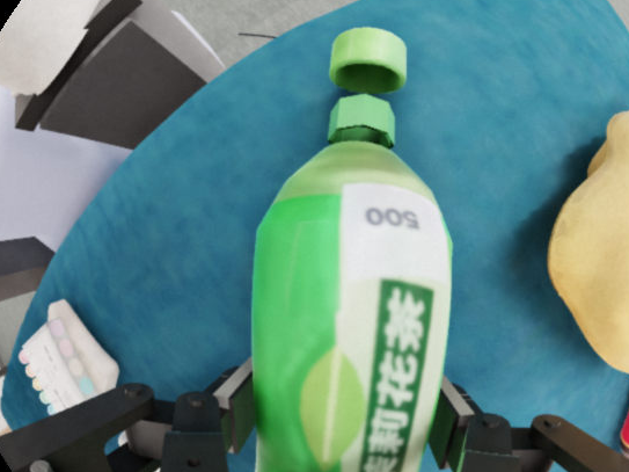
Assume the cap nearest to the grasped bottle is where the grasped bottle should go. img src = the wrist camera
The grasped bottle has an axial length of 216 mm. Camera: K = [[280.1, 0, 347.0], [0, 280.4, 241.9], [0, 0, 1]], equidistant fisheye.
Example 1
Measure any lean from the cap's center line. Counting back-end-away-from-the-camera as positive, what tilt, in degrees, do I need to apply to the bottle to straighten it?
15 degrees
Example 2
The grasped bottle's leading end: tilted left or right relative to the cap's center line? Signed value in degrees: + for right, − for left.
-1
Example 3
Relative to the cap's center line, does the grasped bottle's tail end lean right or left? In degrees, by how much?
1° right
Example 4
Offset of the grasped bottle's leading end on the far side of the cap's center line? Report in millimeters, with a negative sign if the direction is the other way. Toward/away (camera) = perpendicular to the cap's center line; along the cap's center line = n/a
5.7
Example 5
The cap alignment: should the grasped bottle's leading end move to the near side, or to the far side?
Near side
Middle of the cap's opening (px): (367, 79)
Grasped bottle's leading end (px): (362, 113)
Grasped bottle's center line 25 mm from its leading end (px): (359, 167)
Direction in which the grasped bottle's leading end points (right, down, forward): [0.08, -0.98, 0.16]
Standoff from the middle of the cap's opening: 13.1 mm
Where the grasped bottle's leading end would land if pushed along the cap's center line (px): (365, 85)
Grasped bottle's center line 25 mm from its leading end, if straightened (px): (357, 172)
